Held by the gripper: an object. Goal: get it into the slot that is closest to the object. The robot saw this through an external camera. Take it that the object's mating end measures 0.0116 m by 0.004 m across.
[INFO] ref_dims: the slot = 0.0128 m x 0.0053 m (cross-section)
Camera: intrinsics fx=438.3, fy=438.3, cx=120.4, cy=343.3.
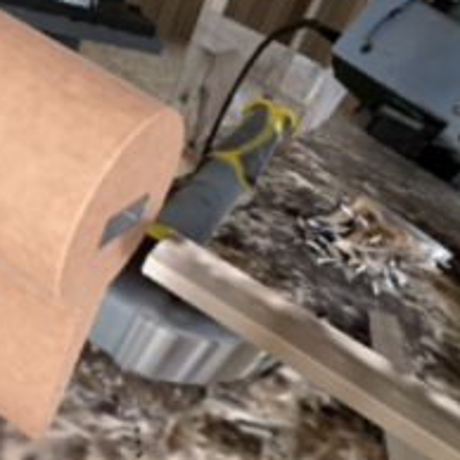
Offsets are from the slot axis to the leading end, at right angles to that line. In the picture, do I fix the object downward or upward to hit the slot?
Fix it upward in the picture.
